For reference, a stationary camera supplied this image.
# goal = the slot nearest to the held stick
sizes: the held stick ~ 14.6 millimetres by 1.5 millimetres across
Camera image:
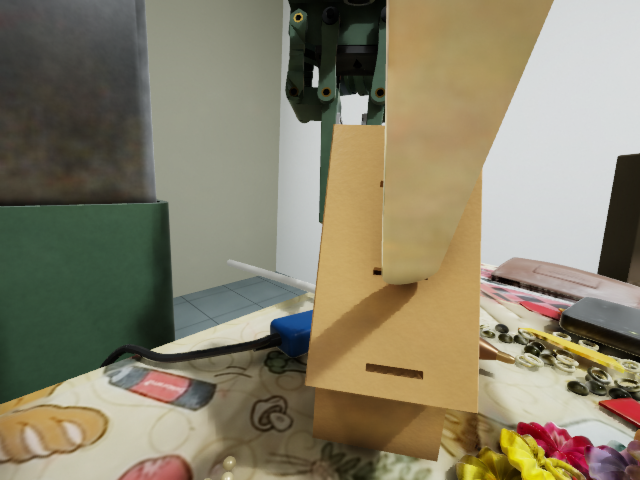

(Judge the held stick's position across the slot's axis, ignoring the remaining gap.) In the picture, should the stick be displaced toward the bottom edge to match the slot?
No

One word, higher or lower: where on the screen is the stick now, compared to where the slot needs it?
lower

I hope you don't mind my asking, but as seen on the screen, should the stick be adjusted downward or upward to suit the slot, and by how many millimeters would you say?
Upward, 2.2 mm

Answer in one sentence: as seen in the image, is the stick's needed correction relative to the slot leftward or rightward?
Its needed correction is leftward.

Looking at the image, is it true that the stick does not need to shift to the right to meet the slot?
Yes

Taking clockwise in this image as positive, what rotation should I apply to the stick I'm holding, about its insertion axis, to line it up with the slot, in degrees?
+15°

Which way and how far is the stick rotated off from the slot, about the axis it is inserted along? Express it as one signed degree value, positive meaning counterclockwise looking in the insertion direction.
+15°

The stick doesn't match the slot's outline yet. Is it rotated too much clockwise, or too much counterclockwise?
It's rotated too much counterclockwise.

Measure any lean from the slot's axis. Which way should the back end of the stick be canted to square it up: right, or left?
It should be canted right.

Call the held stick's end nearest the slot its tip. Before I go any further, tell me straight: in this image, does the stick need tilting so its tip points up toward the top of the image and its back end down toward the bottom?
Yes
